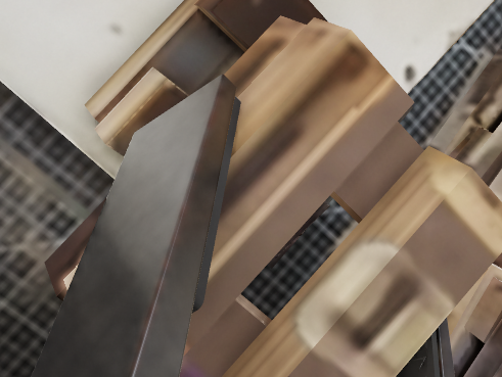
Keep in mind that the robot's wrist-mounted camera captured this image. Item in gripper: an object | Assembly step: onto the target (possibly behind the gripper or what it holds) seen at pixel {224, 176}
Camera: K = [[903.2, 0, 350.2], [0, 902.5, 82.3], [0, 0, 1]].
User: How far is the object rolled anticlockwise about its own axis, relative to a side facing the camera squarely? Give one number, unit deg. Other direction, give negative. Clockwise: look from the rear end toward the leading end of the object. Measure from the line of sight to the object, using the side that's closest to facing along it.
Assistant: 1
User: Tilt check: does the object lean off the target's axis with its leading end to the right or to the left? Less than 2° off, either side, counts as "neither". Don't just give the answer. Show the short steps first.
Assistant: Leading end at [260, 220]
30 mm back along its center line: [313, 272]
If it were straight, that would be at [311, 270]
The difference has a component of 2.3 px to the right
At about 4.89 px/mm, that's 2.3 / 4.89 = 0.5 mm
Its rear end leans asin(0.5 / 30) = 1° that way, so its leading end points to the left
Final answer: neither
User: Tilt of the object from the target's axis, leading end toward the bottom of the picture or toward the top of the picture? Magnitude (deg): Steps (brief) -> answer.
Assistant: Leading end at [260, 220]
30 mm back along its center line: [313, 272]
If it were straight, that would be at [311, 270]
The difference has a component of 1.7 px toward the bottom of the picture
At about 4.85 px/mm, that's 1.7 / 4.85 = 0.4 mm
Its rear end leans asin(0.4 / 30) = 1° that way, so its leading end points toward the top of the picture
Final answer: 1° up
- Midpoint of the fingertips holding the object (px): [298, 222]
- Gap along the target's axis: 35.0 mm
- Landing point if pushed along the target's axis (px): [215, 176]
